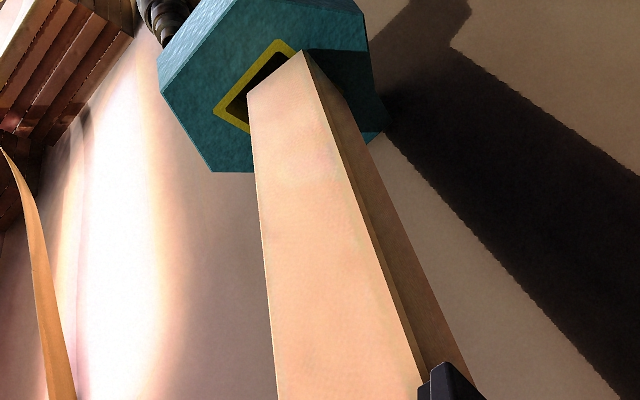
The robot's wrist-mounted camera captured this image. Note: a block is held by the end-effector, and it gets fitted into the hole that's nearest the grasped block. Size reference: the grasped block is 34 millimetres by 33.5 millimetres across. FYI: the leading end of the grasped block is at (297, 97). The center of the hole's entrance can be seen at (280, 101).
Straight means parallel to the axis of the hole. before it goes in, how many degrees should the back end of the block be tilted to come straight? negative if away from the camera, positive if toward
-10°
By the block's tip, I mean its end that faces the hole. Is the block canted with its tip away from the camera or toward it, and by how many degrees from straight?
Tip away from the camera, 10°
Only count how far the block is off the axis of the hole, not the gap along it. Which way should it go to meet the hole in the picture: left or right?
Left
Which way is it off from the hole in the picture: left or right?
Right
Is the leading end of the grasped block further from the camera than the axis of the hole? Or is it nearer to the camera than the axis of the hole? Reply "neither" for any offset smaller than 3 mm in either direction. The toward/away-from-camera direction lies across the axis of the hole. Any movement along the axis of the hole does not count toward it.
neither
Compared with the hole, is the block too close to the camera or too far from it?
Too close
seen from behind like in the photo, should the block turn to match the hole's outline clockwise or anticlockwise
anticlockwise
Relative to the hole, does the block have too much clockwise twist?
Yes.
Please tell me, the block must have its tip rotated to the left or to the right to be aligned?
To the left.
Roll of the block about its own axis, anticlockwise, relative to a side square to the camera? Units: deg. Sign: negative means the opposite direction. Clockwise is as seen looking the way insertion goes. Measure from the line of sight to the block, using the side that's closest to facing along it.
24
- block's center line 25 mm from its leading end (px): (305, 125)
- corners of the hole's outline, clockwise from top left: (277, 49), (334, 93), (282, 144), (223, 110)
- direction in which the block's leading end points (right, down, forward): [-0.17, -0.65, 0.74]
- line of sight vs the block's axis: 29°
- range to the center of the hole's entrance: 21.1 cm
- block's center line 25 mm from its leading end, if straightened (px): (312, 131)
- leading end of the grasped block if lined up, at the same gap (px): (282, 106)
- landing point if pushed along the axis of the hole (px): (295, 93)
